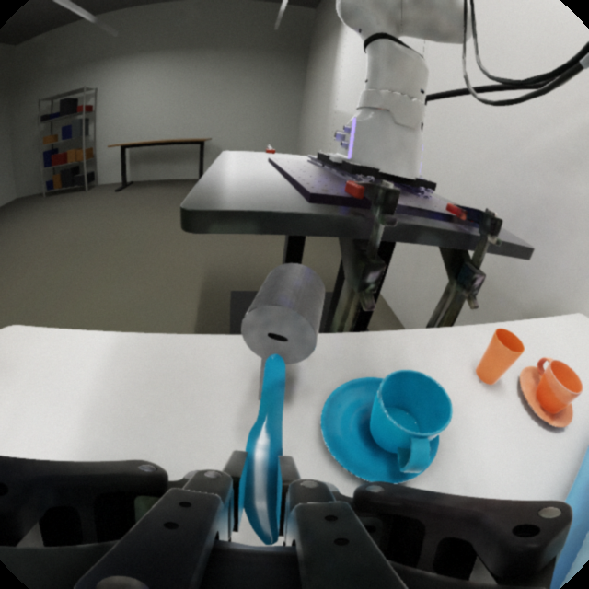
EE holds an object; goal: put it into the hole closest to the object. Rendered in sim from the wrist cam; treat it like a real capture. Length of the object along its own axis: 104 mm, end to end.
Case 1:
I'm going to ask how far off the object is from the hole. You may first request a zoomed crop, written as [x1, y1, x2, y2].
[230, 300, 330, 400]
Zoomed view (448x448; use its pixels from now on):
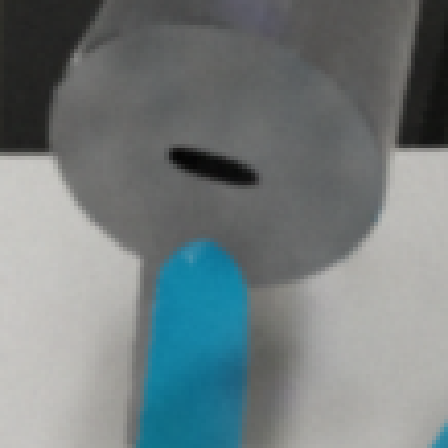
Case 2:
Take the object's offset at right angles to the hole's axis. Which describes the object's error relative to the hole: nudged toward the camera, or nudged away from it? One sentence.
It's nudged away from the camera.
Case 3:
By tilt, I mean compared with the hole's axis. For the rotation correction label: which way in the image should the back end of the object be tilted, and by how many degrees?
Left, 9°
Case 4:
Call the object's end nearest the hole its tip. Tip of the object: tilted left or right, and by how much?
Left by 9°
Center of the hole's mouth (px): (212,167)
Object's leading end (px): (206,246)
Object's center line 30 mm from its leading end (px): (187,428)
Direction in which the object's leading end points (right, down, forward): [0.02, -0.54, 0.84]
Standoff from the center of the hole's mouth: 11.2 mm
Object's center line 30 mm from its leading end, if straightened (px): (146,421)
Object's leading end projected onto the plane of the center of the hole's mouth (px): (224,191)
